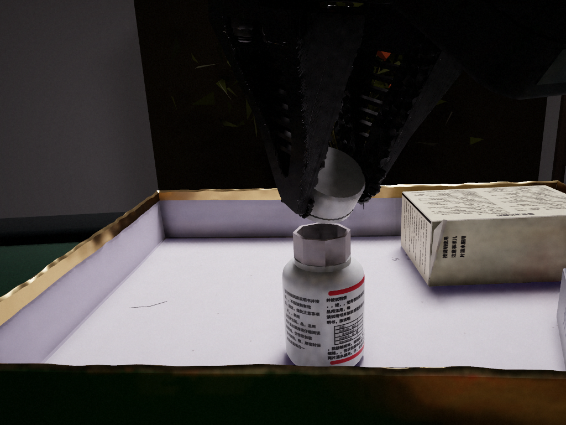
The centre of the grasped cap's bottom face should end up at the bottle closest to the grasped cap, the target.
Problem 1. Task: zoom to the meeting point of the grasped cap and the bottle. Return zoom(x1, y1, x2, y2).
zoom(260, 130, 380, 250)
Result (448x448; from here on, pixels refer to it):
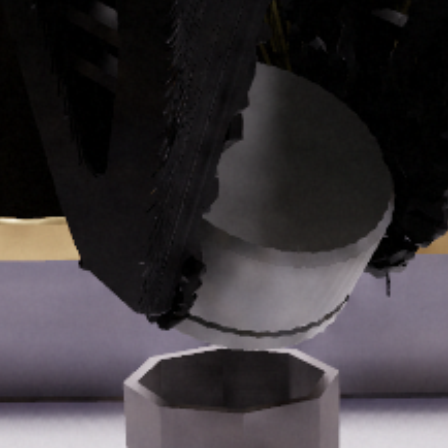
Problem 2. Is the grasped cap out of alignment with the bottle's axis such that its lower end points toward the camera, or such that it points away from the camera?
away
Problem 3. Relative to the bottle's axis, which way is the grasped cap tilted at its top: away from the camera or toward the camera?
toward
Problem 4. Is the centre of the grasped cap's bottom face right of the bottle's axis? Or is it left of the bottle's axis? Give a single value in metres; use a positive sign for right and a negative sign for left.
-0.0006
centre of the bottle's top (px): (231, 376)
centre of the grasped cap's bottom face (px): (222, 245)
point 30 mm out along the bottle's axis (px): (224, 116)
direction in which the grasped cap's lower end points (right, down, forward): [-0.26, 0.61, 0.75]
